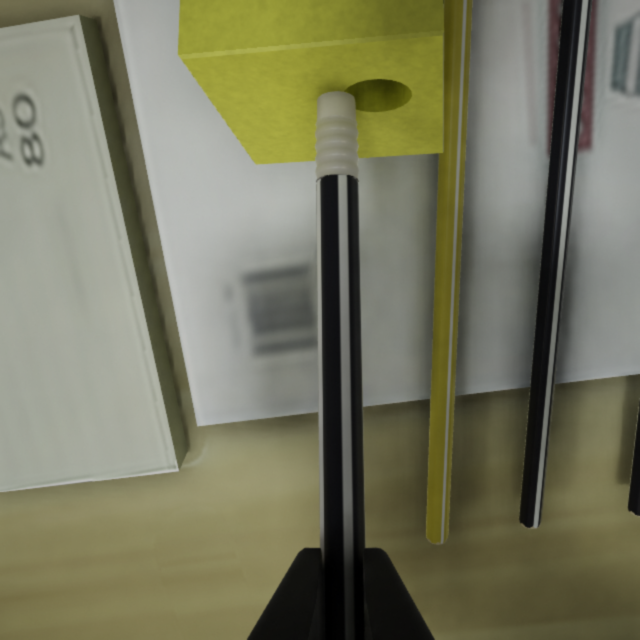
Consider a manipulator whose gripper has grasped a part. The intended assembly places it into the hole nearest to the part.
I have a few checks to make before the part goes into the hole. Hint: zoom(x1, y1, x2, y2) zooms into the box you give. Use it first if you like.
zoom(230, 70, 450, 290)
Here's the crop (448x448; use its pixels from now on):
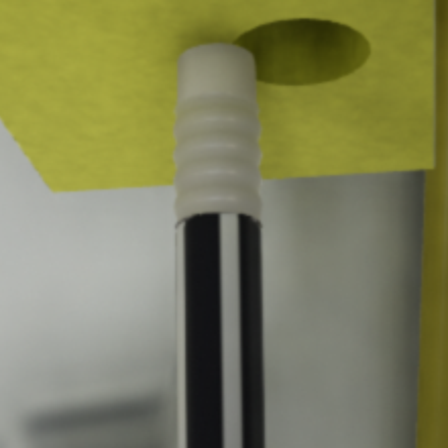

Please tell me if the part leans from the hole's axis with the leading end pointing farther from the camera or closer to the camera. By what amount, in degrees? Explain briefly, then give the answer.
Leading end at (215, 55)
30 mm back along its center line: (221, 401)
If it were straight, that would be at (215, 400)
The difference has a component of 0.5 px farther from the camera
At about 2.86 px/mm, that's 0.5 / 2.86 = 0.2 mm
Its back end leans asin(0.2 / 30) = 0° that way
=> 0°

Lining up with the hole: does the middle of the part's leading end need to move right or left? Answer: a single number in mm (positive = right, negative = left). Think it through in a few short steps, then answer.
Leading end at (215, 55), hole at (299, 53)
Gap along the axis ≈ 0.3 mm
Pushed straight in, it lands at (215, 51)
Its miss has a component of 83.2 px left
Scale that way ≈ 11.81 px/mm
Offset = 83.2 / 11.81 = 7.0 mm
=> 7.0

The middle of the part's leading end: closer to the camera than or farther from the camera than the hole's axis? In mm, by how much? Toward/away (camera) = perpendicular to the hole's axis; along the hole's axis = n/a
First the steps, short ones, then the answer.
Leading end at (215, 55), hole at (299, 53)
Gap along the axis ≈ 0.3 mm
Pushed straight in, it lands at (215, 51)
Its miss has a component of 3.8 px closer to the camera
Scale that way ≈ 5.59 px/mm
Offset = 3.8 / 5.59 = 0.7 mm
=> Closer, 0.7 mm
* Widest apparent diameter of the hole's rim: 142 px
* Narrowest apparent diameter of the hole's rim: 67 px
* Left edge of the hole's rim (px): (227, 55)
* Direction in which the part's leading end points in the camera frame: [-0.01, -0.99, 0.15]
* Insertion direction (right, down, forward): [0.00, -0.99, 0.16]
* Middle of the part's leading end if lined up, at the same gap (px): (299, 57)
